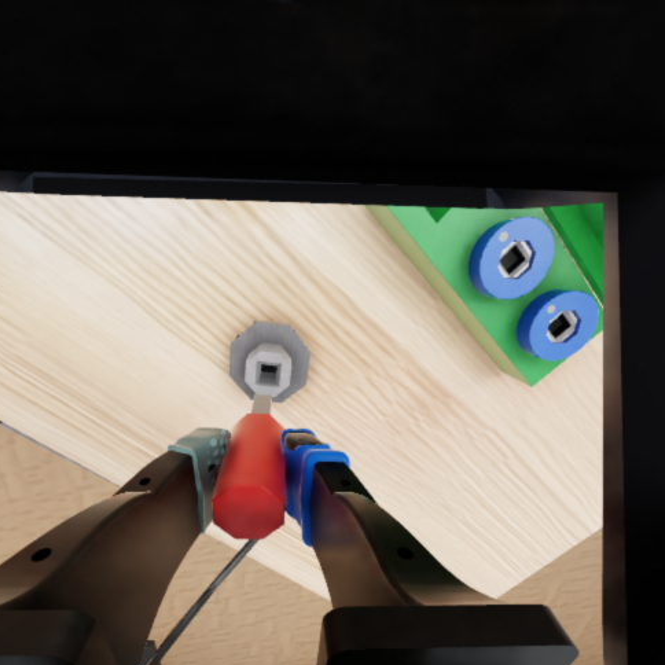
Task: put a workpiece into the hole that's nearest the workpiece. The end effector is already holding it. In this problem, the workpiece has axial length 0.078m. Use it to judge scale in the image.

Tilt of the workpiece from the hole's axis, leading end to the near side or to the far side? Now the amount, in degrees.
near side, 1°
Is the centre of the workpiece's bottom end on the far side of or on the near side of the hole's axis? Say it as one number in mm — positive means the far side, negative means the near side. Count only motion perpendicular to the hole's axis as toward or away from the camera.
+3
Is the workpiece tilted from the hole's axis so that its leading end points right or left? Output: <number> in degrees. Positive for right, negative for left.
-1
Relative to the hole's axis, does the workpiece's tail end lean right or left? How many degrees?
right, 1°
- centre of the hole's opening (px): (267,374)
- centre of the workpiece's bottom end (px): (263,401)
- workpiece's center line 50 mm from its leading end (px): (255,458)
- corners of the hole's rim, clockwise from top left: (257,362), (280,364), (278,386), (255,384)
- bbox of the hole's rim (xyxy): [255, 362, 280, 386]
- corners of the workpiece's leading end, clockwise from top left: (255,393), (271,393), (271,408), (255,408)
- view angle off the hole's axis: 17°
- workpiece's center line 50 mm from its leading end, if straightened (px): (254,455)
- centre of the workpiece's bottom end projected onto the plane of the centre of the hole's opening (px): (266,380)
